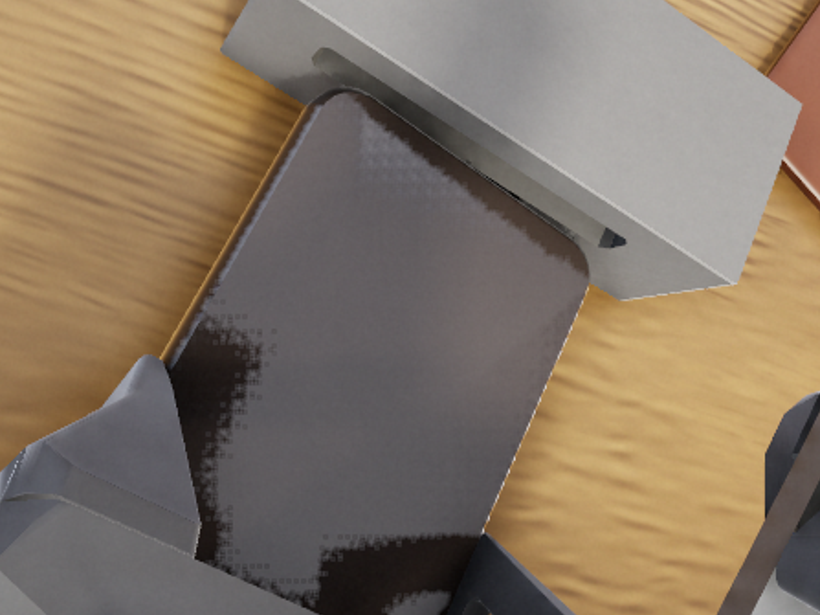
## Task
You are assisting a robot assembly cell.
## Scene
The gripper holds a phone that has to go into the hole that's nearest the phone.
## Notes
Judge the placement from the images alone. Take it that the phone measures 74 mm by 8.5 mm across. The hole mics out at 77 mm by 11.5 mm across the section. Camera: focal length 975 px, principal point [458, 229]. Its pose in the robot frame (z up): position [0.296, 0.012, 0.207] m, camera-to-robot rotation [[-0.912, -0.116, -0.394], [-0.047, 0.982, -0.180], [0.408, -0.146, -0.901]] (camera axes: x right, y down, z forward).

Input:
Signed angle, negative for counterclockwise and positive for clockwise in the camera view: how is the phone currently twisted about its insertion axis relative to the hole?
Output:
6°

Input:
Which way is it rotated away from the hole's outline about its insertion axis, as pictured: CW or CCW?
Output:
CW

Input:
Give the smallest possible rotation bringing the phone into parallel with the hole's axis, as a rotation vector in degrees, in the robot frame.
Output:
[1, 0, 0]

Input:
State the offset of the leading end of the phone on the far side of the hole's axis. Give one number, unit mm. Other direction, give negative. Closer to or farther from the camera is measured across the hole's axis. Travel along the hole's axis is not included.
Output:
+5

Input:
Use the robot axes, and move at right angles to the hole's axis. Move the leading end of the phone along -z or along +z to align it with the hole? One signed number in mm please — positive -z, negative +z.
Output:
-5

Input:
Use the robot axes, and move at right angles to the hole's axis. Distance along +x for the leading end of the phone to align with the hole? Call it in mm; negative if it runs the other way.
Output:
+2

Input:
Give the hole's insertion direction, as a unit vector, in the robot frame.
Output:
[-0.40, -0.92, 0.00]

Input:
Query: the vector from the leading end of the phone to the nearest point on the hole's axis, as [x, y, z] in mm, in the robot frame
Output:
[2.1, -0.9, 4.7]

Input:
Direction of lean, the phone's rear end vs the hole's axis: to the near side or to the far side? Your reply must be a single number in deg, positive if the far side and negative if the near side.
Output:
+1

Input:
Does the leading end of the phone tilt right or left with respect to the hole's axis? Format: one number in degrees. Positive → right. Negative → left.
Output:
+1

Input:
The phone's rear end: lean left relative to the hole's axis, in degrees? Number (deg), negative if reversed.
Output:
+1
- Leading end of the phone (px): [470, 172]
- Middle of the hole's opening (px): [474, 155]
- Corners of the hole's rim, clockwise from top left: [323, 43], [631, 243], [602, 250], [307, 61]
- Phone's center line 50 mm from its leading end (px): [364, 384]
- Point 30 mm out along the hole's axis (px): [413, 280]
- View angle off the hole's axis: 67°
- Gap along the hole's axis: 2 mm
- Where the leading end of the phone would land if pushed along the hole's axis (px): [473, 165]
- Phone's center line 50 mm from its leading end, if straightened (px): [366, 385]
